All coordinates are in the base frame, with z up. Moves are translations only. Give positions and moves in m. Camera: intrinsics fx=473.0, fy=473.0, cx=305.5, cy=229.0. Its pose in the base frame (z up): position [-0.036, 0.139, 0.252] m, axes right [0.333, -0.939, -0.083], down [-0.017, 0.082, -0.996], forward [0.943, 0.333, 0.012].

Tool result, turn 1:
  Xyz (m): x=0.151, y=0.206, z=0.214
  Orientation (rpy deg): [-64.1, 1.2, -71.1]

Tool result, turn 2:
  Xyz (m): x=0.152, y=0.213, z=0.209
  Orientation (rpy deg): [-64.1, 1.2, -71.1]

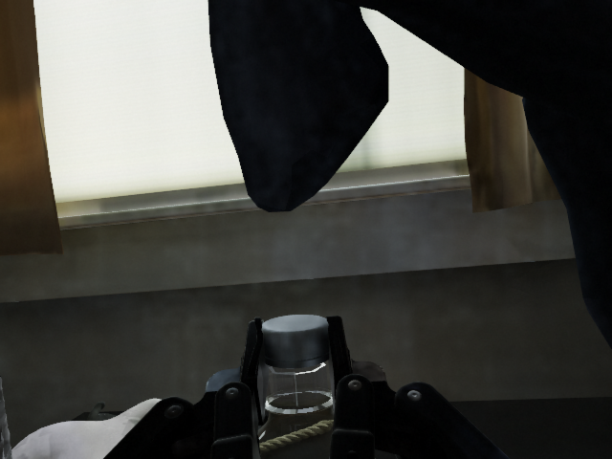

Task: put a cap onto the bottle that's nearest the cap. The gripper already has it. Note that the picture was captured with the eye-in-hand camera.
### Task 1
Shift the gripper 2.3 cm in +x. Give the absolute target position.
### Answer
x=0.175, y=0.213, z=0.209
